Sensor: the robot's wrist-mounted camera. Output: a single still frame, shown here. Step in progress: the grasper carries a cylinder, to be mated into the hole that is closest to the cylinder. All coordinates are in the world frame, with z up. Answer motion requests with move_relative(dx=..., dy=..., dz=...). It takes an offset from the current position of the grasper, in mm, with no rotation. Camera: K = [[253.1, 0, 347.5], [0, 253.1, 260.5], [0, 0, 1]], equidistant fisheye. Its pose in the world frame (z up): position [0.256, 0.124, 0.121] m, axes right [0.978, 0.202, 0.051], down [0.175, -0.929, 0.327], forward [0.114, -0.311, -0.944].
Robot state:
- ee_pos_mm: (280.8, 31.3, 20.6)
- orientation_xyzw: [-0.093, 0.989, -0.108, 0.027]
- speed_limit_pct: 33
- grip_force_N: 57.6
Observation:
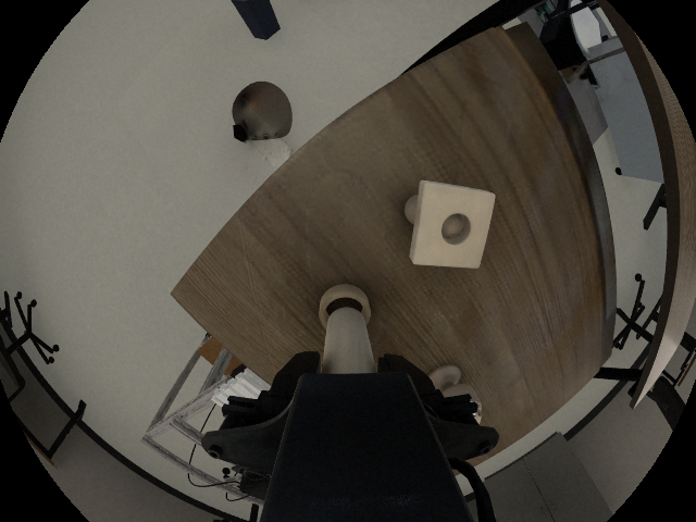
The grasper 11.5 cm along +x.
move_relative(dx=115.0, dy=0.0, dz=0.0)

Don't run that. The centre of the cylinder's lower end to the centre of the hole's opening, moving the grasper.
move_relative(dx=-1.4, dy=3.2, dz=-8.1)
